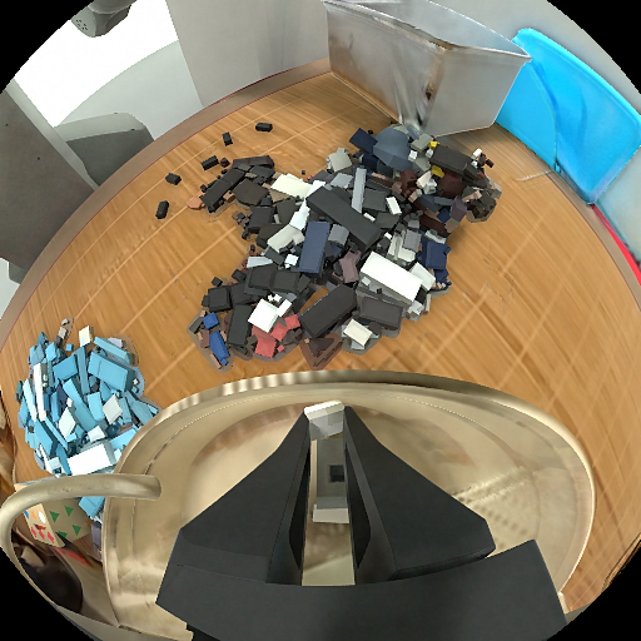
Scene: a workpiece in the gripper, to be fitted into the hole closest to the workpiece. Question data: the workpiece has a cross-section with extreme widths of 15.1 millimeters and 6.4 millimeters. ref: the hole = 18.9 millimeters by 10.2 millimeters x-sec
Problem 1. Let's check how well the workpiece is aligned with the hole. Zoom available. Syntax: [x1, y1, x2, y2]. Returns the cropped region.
[230, 350, 400, 520]
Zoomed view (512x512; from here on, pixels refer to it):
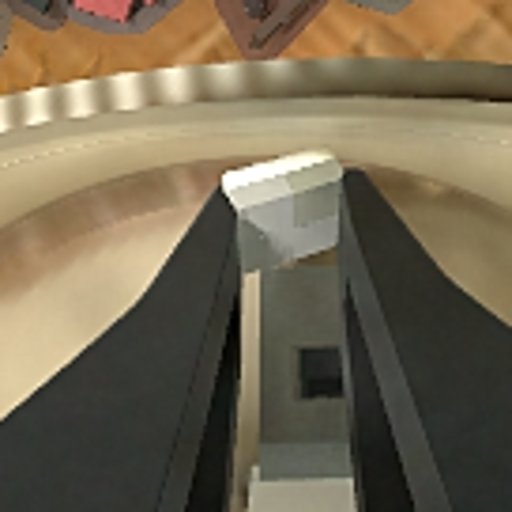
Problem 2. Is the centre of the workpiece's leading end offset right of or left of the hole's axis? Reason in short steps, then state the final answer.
Leading end at (284, 243), hole at (357, 370)
Gap along the axis ≈ 28.3 mm
Pushed straight in, it lands at (284, 358)
Its miss has a component of 73.2 px left
Scale that way ≈ 6.11 px/mm
Offset = 73.2 / 6.11 = 12.0 mm
So: left
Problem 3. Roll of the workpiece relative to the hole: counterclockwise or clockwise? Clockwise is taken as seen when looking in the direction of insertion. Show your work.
Across its leading end, its midline runs from (234, 258) to (333, 227)
Matched to the hole, that would run from (231, 243) to (337, 242)
So it's rolled about 20° counterclockwise
So: counterclockwise
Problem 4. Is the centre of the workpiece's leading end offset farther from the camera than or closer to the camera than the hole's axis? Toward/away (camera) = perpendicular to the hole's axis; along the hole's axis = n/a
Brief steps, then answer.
Leading end at (284, 243), hole at (357, 370)
Gap along the axis ≈ 28.3 mm
Pushed straight in, it lands at (284, 358)
Its miss has a component of 8.8 px farther from the camera
Scale that way ≈ 4.75 px/mm
Offset = 8.8 / 4.75 = 1.9 mm
So: farther
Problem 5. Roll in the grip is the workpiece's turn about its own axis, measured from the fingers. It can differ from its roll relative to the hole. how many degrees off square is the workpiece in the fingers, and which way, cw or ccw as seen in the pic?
20° ccw
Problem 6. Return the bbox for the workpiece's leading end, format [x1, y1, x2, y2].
[227, 212, 342, 275]
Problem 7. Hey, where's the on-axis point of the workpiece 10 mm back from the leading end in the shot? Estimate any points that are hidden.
(284, 200)
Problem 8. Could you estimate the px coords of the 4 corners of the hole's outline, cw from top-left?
(298, 348), (410, 343), (418, 391), (299, 397)
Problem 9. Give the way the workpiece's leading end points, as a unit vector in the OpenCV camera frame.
[0.02, 0.85, 0.52]
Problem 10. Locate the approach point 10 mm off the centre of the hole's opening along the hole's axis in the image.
(361, 334)
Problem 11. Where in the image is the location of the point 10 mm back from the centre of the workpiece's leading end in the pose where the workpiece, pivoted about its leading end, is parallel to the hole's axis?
(284, 192)
